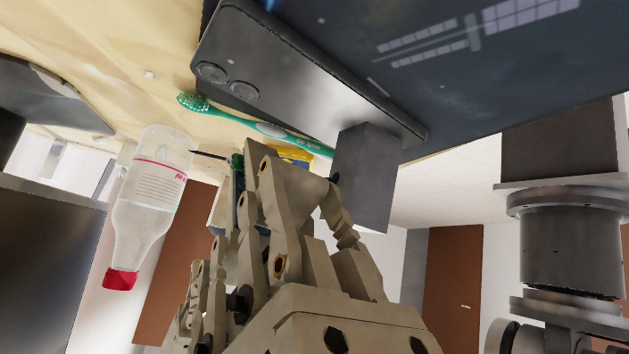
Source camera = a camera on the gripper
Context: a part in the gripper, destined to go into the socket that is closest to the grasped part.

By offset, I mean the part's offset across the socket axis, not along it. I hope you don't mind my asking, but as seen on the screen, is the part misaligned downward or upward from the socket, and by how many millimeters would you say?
Downward, 5.0 mm

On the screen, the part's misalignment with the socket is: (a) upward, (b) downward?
(b) downward

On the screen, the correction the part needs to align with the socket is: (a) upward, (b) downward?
(a) upward

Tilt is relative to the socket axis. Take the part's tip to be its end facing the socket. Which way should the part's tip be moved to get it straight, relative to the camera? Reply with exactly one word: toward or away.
toward

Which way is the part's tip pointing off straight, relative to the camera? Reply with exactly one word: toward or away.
away

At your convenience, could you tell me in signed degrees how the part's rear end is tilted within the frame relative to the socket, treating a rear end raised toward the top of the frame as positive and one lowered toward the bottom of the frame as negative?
-6°

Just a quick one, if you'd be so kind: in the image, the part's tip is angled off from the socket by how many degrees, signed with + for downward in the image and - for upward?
-6°

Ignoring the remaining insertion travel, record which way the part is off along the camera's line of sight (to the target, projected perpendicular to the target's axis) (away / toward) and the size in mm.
Toward, 3.1 mm
